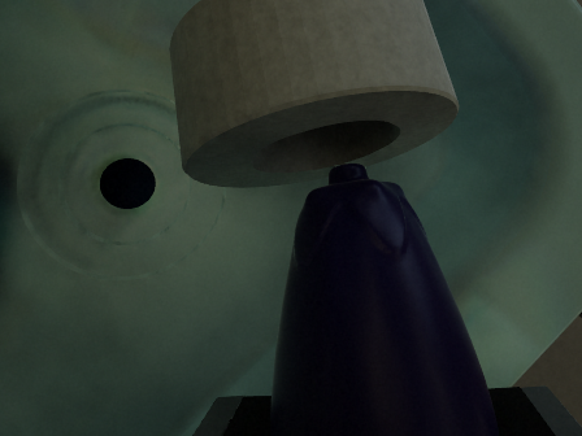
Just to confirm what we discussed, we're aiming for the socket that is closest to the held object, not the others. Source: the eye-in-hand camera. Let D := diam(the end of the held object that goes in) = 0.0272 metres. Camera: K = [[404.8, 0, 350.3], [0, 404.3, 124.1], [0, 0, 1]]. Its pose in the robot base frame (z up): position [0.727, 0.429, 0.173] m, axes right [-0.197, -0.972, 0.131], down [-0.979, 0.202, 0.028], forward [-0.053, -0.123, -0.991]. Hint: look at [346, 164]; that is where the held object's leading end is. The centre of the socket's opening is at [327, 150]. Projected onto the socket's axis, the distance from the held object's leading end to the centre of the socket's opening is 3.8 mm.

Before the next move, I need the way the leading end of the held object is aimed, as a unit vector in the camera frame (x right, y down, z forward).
[-0.14, -0.95, 0.27]
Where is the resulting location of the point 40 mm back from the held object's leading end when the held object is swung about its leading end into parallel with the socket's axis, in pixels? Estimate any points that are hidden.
[402, 401]
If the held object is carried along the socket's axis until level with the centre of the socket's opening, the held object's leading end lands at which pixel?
[341, 146]
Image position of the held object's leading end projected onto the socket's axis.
[331, 168]
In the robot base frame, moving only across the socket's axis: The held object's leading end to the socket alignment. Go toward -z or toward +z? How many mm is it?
-z, 0.6 mm
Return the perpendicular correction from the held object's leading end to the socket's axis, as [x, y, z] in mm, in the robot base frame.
[-0.2, 2.9, -0.6]
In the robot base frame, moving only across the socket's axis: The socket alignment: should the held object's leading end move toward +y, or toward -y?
+y
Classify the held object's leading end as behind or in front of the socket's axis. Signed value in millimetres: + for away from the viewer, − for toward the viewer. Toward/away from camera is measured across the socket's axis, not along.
-0.4
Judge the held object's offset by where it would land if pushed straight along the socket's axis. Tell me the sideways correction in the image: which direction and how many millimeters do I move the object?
Left, 2.9 mm
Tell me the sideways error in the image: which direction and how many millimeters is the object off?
Right, 2.9 mm
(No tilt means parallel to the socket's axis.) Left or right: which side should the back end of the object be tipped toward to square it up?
Right
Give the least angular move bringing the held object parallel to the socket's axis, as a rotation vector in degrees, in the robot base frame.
[2, 3, 5]
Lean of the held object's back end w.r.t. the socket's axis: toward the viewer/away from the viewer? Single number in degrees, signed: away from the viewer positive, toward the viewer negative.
2
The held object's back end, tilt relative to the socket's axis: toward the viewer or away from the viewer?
away
